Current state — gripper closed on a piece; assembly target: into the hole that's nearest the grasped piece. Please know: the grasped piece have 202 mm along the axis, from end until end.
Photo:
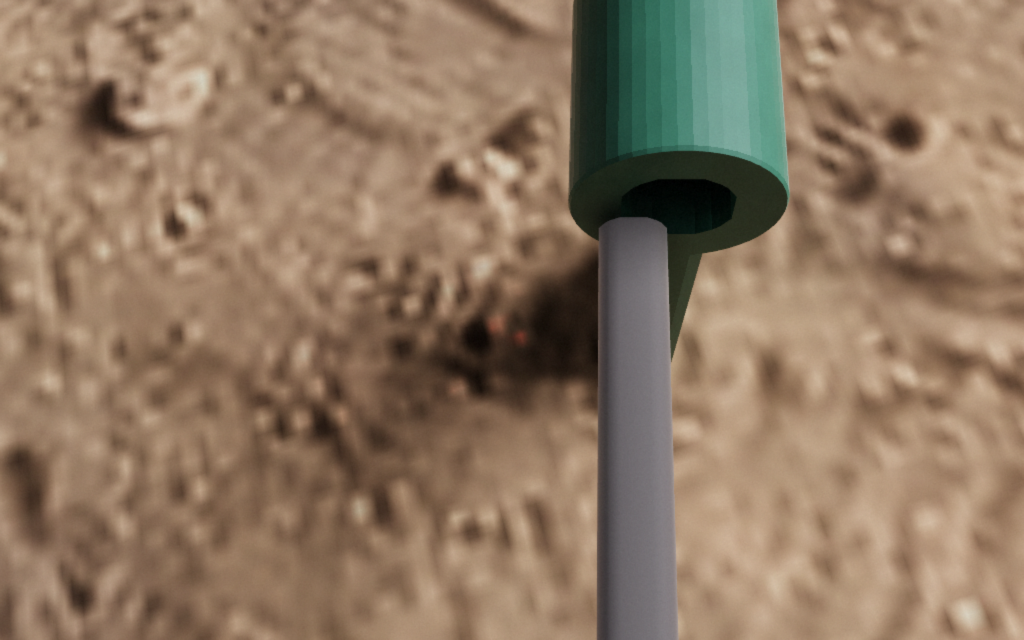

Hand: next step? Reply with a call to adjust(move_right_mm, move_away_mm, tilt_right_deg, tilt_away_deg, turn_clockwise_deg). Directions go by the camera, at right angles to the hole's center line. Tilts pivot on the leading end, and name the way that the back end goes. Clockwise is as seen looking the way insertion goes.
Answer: adjust(6.1, -5.0, 0, 4, 0)
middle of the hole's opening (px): (677, 207)
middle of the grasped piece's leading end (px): (632, 235)
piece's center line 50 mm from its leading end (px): (636, 598)
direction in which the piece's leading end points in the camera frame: [0.04, -0.89, 0.45]
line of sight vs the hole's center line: 61 degrees
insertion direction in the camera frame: [0.04, -0.92, 0.39]
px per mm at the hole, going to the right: 7.5
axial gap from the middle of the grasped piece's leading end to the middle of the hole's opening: 1.4 mm
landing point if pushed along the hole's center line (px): (632, 226)
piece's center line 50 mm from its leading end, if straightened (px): (633, 604)
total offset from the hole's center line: 7.9 mm
